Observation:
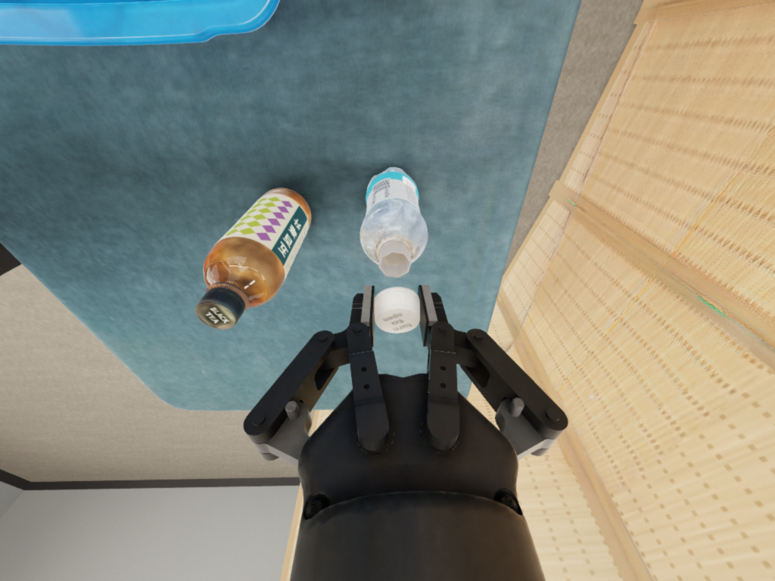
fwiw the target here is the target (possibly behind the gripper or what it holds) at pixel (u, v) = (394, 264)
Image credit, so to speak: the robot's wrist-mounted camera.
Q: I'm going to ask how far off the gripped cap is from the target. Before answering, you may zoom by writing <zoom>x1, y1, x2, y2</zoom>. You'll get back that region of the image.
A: <zoom>340, 230, 440, 330</zoom>
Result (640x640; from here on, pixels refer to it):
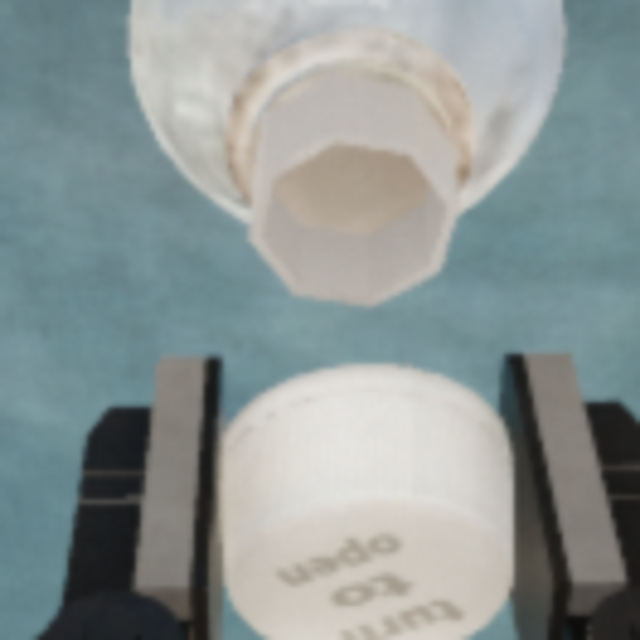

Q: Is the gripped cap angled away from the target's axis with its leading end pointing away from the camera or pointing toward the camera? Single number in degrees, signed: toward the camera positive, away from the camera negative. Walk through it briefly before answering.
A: If it were straight, the gripped cap would be seen about 41° from end-on
It's seen about 52° from end-on
Its back end leans 52 - 41 = 11° away from the camera, so its leading end points toward the camera
Answer: 11

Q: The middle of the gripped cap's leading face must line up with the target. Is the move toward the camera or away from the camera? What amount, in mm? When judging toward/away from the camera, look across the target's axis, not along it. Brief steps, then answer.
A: Leading end at (364, 458), target at (352, 224)
Gap along the axis ≈ 36.4 mm
Pushed straight on, it lands at (355, 262)
Its miss has a component of 38.1 px away from the camera
Scale that way ≈ 6.83 px/mm
Offset = 38.1 / 6.83 = 5.6 mm
Answer: Toward, 5.6 mm
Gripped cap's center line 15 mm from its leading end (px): (370, 575)
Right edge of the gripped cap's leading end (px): (510, 451)
